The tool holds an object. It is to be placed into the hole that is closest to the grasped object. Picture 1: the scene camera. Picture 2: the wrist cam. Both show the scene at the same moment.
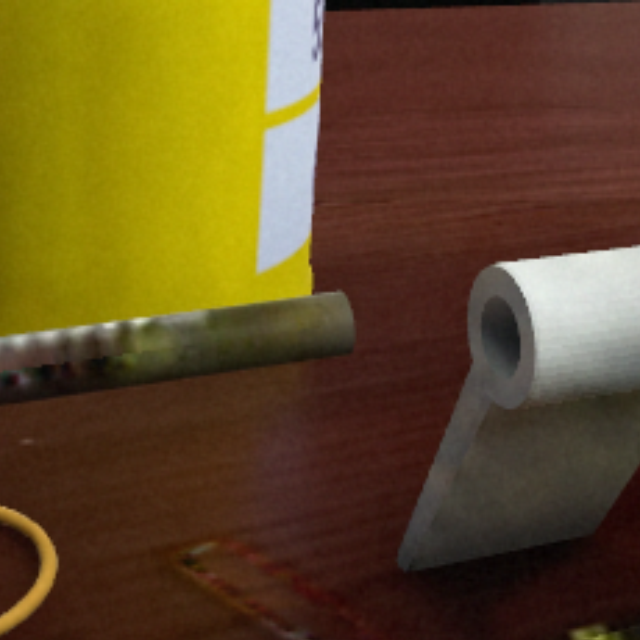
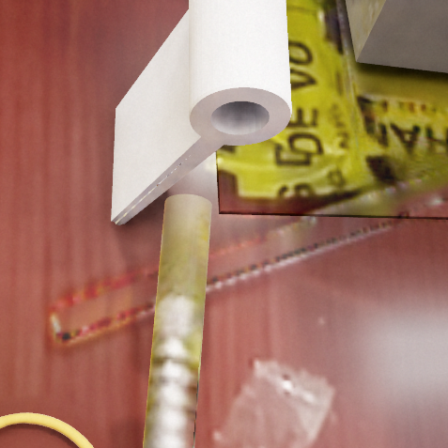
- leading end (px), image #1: [344, 323]
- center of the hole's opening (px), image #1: [500, 337]
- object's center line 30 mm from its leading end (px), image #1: [83, 361]
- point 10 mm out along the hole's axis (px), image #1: [421, 348]
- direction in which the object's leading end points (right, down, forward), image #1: [0.93, -0.15, 0.34]
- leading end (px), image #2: [188, 203]
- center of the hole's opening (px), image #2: [239, 118]
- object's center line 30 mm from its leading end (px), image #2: [174, 396]
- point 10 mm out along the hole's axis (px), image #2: [241, 172]
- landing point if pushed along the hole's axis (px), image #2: [188, 115]
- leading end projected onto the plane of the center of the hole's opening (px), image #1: [467, 306]

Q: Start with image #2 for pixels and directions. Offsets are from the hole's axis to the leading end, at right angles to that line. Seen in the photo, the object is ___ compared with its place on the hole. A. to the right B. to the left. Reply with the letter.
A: B

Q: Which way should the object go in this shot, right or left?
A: It should go right.

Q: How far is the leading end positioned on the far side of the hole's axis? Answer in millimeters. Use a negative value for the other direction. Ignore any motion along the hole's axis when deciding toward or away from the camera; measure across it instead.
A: -1.2

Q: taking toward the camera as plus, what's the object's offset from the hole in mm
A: +1.2 mm

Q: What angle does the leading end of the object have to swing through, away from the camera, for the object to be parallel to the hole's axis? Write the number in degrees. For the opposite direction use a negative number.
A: 2

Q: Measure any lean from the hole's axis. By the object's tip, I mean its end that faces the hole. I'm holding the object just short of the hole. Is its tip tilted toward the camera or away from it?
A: Toward the camera.

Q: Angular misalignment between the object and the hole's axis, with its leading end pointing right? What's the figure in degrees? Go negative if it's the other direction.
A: 4

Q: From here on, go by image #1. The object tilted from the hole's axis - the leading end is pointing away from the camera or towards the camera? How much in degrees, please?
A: towards, 5 degrees
